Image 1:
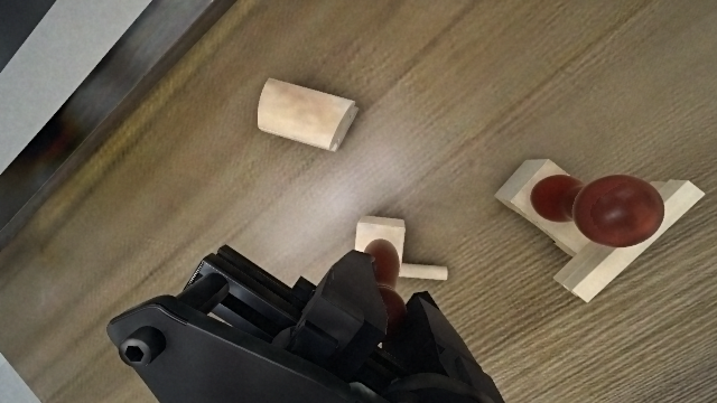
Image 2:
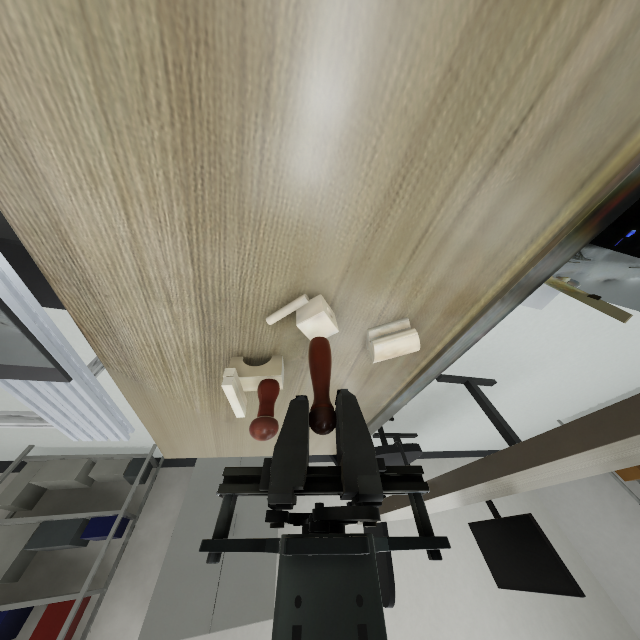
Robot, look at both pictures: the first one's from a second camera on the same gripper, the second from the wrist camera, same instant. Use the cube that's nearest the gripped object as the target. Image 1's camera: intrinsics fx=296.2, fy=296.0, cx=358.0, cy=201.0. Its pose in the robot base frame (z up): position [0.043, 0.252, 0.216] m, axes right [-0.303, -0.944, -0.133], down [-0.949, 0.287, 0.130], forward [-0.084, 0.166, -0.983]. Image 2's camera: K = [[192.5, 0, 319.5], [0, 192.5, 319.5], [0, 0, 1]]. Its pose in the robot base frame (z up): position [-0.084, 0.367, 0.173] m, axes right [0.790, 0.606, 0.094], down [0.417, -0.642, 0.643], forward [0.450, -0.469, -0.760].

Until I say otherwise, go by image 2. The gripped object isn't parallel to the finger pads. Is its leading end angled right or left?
Left
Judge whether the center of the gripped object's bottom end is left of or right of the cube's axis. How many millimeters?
0.6 mm left
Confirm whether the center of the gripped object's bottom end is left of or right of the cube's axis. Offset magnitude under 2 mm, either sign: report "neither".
neither
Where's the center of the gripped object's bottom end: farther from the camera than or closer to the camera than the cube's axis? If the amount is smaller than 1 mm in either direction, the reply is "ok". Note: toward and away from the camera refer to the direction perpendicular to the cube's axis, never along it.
Farther
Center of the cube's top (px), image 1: [378, 250]
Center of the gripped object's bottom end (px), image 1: [380, 253]
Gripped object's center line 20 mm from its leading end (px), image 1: [380, 266]
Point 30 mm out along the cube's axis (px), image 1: [374, 267]
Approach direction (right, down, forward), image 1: [0.13, -0.13, 0.98]
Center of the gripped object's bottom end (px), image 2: [319, 342]
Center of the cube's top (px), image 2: [318, 329]
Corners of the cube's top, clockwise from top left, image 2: [295, 325], [324, 311], [339, 332], [313, 344]
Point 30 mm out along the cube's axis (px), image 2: [321, 354]
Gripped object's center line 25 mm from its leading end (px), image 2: [320, 367]
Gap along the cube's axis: 14.0 mm
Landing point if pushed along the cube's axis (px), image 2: [317, 331]
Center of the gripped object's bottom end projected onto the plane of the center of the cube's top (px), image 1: [381, 246]
